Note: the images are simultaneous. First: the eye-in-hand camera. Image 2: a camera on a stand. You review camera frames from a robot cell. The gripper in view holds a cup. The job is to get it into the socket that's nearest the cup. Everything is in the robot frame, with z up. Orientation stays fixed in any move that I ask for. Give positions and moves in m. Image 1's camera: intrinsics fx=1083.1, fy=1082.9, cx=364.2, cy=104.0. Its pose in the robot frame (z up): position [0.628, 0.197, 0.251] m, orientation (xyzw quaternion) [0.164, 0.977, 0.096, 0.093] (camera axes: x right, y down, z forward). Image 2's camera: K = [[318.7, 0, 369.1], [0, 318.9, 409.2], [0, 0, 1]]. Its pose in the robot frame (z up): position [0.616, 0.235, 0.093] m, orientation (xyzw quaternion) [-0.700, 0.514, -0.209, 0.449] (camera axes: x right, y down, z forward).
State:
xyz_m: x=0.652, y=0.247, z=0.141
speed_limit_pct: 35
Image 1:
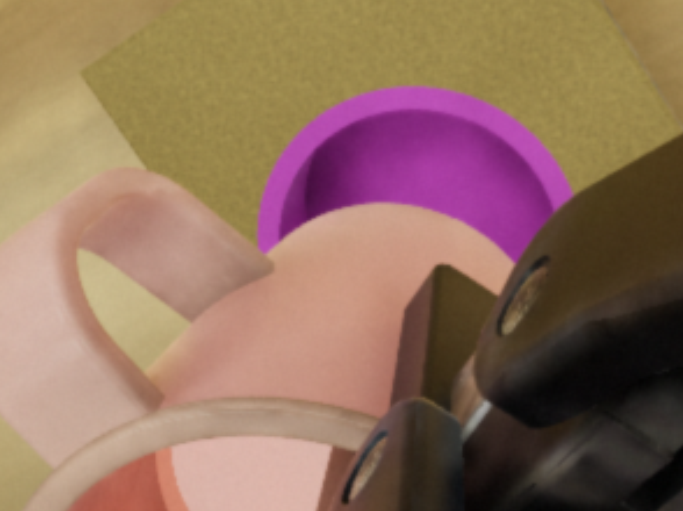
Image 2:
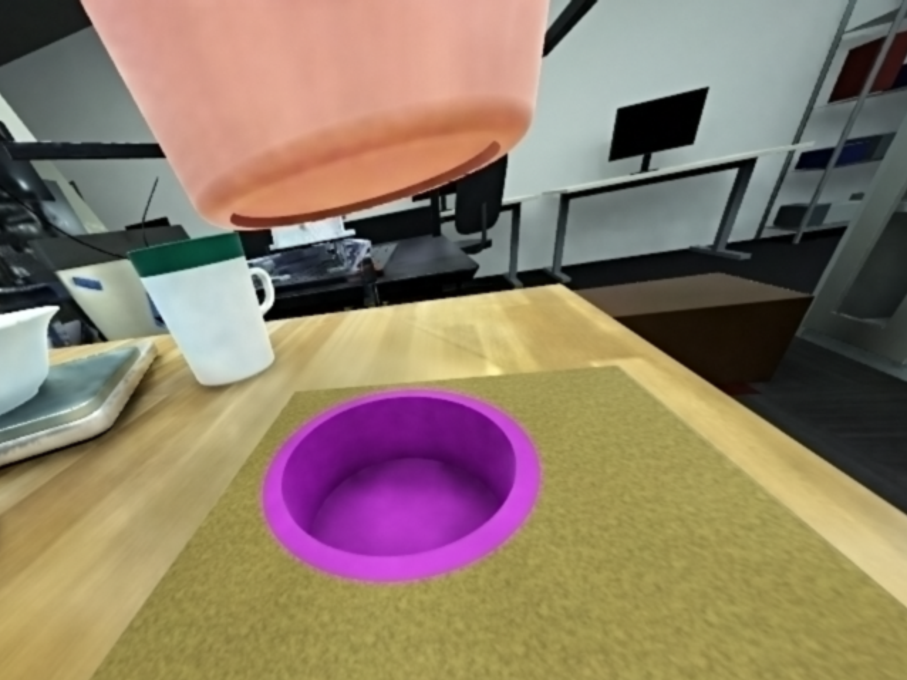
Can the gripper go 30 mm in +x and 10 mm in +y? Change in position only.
x=0.030, y=0.010, z=0.000

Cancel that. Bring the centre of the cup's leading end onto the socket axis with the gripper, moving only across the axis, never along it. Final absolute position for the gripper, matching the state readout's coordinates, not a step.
x=0.656, y=0.251, z=0.141

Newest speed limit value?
35%
